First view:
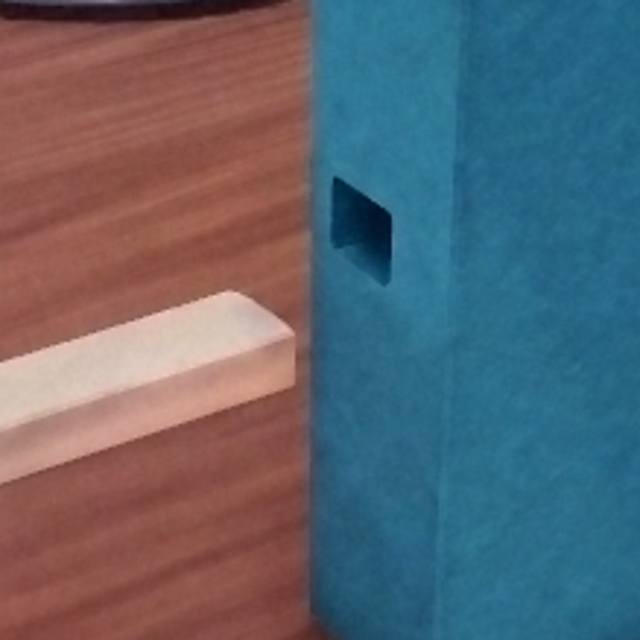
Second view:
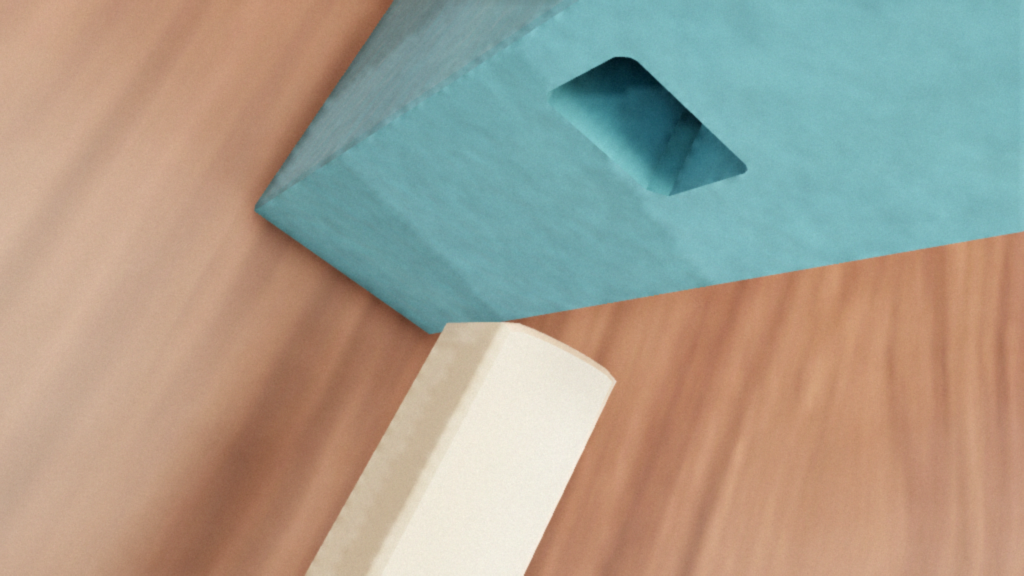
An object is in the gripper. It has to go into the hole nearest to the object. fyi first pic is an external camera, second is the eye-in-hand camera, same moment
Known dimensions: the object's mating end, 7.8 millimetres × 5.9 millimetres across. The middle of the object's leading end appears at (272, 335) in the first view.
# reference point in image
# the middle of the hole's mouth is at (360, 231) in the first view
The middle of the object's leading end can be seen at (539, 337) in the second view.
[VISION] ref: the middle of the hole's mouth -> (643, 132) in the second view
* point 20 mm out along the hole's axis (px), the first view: (141, 295)
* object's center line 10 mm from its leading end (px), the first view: (161, 371)
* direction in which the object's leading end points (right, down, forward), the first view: [0.88, -0.28, 0.37]
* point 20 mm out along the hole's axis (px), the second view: (464, 498)
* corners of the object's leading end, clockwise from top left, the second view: (458, 299), (524, 294), (622, 376), (552, 373)
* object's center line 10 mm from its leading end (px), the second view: (451, 515)
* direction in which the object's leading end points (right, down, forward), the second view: [0.43, -0.82, 0.37]
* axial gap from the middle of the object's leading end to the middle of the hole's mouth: 9.9 mm
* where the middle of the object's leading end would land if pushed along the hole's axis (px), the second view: (613, 187)
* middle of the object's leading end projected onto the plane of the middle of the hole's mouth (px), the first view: (377, 303)
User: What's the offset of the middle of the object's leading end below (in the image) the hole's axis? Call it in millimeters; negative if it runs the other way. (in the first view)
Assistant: 6.0
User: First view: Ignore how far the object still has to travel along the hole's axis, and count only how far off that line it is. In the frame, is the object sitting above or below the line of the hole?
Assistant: Below
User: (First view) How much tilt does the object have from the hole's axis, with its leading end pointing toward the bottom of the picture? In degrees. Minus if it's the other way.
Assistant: -1
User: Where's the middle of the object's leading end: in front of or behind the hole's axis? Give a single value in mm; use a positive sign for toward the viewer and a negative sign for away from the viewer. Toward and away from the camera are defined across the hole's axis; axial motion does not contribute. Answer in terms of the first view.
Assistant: -0.7
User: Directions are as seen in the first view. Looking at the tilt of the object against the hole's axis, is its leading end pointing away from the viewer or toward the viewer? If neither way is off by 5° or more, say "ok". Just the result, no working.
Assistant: ok
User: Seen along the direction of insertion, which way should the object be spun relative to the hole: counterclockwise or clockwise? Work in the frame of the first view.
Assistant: It should be spun counterclockwise.
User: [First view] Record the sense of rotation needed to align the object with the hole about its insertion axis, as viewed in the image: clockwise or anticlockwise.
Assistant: anticlockwise
